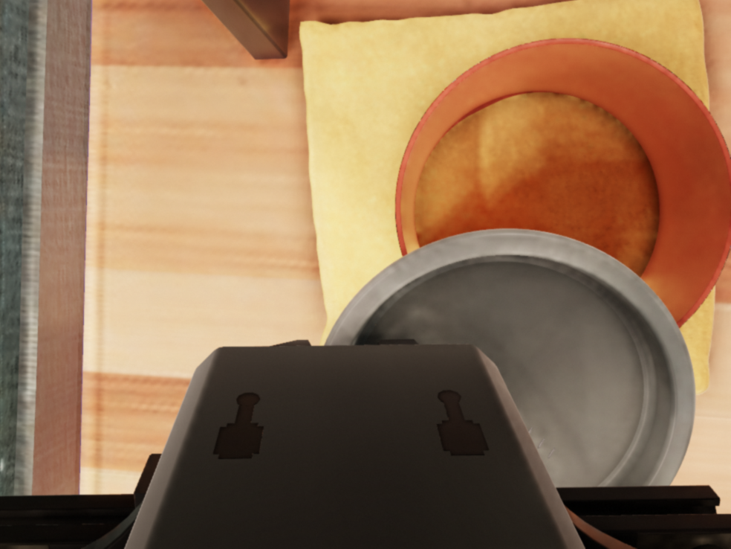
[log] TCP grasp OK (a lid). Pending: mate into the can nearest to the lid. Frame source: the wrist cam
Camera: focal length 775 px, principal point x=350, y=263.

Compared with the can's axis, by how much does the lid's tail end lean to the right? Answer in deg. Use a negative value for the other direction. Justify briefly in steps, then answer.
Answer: Leading end at x=496, y=398
10 mm back along its center line: x=503, y=425
If it were straight, that would be at x=499, y=411
The difference has a component of 4.6 px to the right
At about 5.99 px/mm, that's 4.6 / 5.99 = 0.8 mm
Its tail end leans asin(0.8 / 10) = 5° that way, so its leading end points to the left
Answer: 5
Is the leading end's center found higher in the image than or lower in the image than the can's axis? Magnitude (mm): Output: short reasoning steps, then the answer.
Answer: Leading end at x=496, y=398, can at x=561, y=206
Gap along the axis ≈ 9.9 mm
Pushed straight in, it lands at x=493, y=387
Its miss has a component of 181.6 px toward the bottom of the picture
Scale that way ≈ 5.18 px/mm
Offset = 181.6 / 5.18 = 35.1 mm
Answer: 35.1 mm lower
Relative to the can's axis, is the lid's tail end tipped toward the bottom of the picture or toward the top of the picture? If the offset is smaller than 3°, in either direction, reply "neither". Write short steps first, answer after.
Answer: Leading end at x=496, y=398
10 mm back along its center line: x=503, y=425
If it were straight, that would be at x=499, y=411
The difference has a component of 14.2 px toward the bottom of the picture
At about 5.84 px/mm, that's 14.2 / 5.84 = 2.4 mm
Its tail end leans asin(2.4 / 10) = 14° that way, so its leading end points toward the top of the picture
Answer: down
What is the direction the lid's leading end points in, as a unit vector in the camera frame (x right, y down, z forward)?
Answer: [0.06, -0.29, 0.96]
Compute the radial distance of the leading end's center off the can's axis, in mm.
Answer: 37.2
